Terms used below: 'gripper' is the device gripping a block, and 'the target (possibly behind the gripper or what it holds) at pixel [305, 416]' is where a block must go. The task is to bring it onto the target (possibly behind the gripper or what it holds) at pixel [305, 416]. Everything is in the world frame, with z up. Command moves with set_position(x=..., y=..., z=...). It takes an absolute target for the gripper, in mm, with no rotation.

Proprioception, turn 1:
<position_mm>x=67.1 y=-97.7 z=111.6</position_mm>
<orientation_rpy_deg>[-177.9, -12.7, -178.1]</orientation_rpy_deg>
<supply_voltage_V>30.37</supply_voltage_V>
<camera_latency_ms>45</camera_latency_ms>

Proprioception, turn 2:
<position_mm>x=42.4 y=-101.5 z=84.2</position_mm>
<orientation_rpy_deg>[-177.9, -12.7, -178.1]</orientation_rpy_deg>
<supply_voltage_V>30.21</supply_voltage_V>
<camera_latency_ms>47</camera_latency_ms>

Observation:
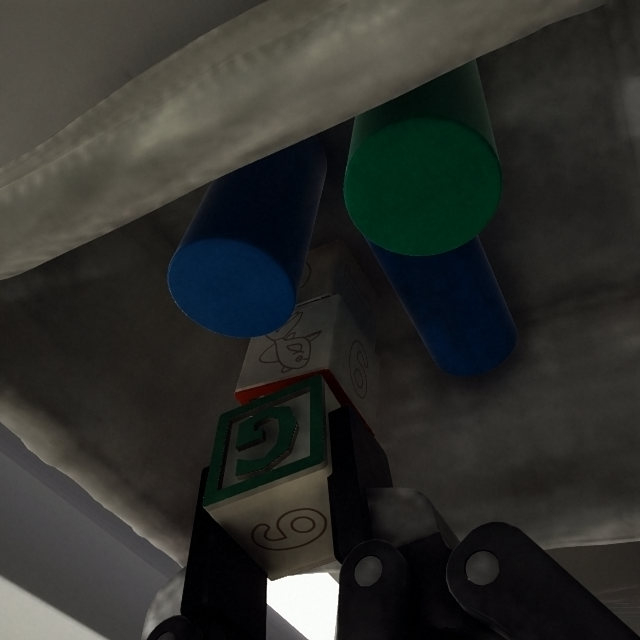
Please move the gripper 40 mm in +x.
set_position(x=82.4, y=-101.5, z=84.2)
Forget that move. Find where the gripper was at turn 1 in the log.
x=67.1 y=-97.7 z=111.6
